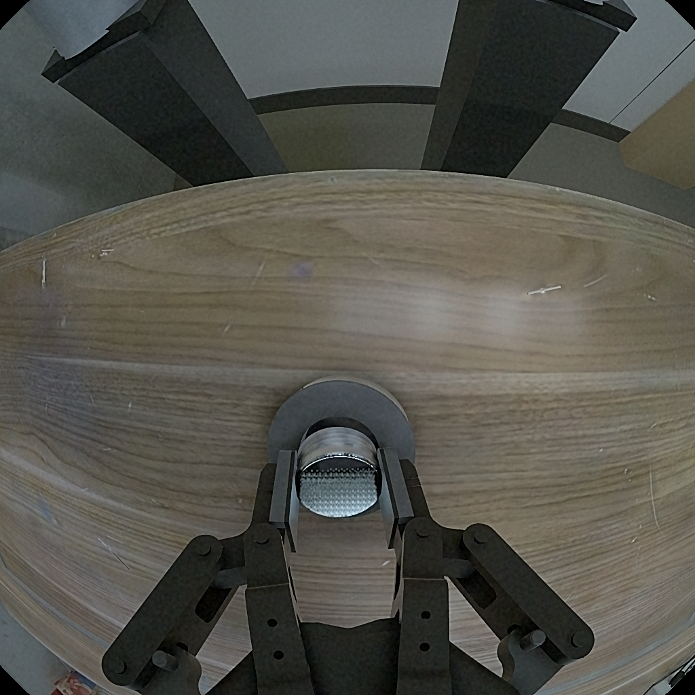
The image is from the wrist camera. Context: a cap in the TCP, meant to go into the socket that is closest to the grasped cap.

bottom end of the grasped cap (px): [337, 460]
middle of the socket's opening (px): [339, 455]
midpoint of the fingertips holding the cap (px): [338, 474]
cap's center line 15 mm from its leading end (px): [338, 483]
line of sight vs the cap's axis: 38 degrees
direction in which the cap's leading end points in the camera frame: [-0.06, -0.31, 0.95]
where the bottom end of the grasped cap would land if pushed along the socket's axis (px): [338, 455]
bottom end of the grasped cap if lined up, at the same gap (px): [337, 460]
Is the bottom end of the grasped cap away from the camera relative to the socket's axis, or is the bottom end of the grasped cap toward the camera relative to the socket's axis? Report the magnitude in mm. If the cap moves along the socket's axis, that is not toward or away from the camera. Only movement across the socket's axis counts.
away, 0.3 mm
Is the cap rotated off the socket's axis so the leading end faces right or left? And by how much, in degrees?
left, 13 degrees
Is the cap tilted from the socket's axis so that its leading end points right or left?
left
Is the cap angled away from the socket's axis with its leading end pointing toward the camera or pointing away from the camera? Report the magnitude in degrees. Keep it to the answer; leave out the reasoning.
toward, 13 degrees
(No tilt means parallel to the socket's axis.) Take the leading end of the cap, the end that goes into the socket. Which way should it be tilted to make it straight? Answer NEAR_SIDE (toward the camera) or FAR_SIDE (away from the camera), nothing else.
FAR_SIDE
